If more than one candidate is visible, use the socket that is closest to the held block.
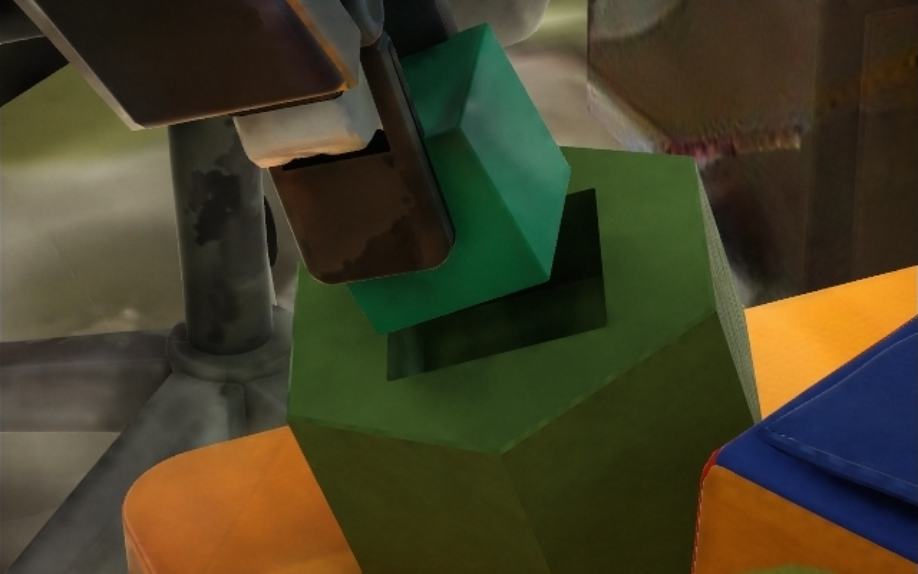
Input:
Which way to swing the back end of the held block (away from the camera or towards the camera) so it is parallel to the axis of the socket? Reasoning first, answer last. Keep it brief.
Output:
Leading end at (476, 252)
10 mm back along its center line: (446, 202)
If it were straight, that would be at (456, 202)
The difference has a component of 4.7 px away from the camera
At about 3.77 px/mm, that's 4.7 / 3.77 = 1.2 mm
Its back end leans asin(1.2 / 10) = 7° that way, so its leading end points towards the camera
So: towards
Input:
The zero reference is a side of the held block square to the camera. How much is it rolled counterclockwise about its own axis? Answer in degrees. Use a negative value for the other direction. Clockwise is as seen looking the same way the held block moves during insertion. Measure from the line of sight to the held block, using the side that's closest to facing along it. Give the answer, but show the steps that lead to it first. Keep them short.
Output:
Across its leading end, its midline runs from (394, 279) to (561, 224)
Square to the camera, that would run from (395, 301) to (558, 203)
So it's rolled about 25° clockwise
So: -25
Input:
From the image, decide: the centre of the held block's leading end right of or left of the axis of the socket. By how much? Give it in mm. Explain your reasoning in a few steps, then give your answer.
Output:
Leading end at (476, 252), socket at (493, 282)
Gap along the axis ≈ 6.4 mm
Pushed straight in, it lands at (489, 283)
Its miss has a component of 4.3 px left
Scale that way ≈ 6.45 px/mm
Offset = 4.3 / 6.45 = 0.7 mm
So: 0.7 mm left
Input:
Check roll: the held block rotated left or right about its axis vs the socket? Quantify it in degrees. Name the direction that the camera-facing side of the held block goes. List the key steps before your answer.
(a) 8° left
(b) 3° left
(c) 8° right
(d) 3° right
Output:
Across its leading end, its midline runs from (394, 279) to (561, 224)
Matched to the socket, that would run from (393, 287) to (562, 216)
So it's rolled about 8° left
So: a
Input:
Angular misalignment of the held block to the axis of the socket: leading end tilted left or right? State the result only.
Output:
right
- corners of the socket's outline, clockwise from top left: (389, 241), (595, 187), (607, 326), (386, 382)
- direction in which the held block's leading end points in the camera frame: [0.46, 0.74, 0.48]
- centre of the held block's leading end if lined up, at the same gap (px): (481, 251)
